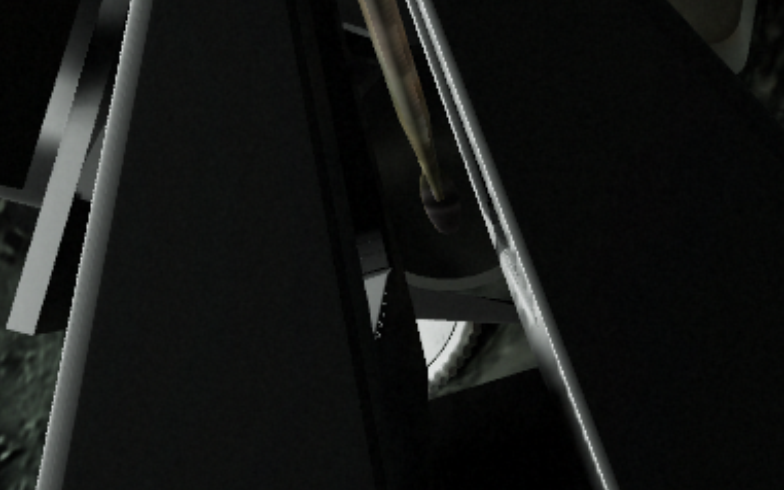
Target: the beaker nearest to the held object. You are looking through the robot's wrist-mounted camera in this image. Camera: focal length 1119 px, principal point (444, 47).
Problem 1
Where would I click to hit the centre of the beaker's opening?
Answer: (447, 160)
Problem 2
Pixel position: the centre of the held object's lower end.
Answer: (451, 234)
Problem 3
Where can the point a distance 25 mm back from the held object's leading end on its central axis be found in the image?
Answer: (432, 172)
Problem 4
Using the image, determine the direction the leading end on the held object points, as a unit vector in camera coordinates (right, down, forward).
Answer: [0.13, 0.53, 0.84]
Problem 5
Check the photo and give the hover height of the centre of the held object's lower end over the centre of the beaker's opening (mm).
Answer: 0.5
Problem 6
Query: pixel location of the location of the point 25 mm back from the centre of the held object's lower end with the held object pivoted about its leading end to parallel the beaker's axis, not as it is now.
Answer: (406, 222)
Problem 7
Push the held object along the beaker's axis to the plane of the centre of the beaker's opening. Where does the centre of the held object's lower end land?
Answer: (452, 234)
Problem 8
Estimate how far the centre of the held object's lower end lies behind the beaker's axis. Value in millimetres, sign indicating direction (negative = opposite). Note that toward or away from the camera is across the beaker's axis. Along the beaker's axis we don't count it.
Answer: -5.7
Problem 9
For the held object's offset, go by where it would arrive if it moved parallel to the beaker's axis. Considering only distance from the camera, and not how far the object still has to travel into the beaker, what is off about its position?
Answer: It is too close to the camera
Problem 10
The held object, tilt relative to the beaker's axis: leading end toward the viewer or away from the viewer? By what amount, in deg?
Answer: 1.3° away
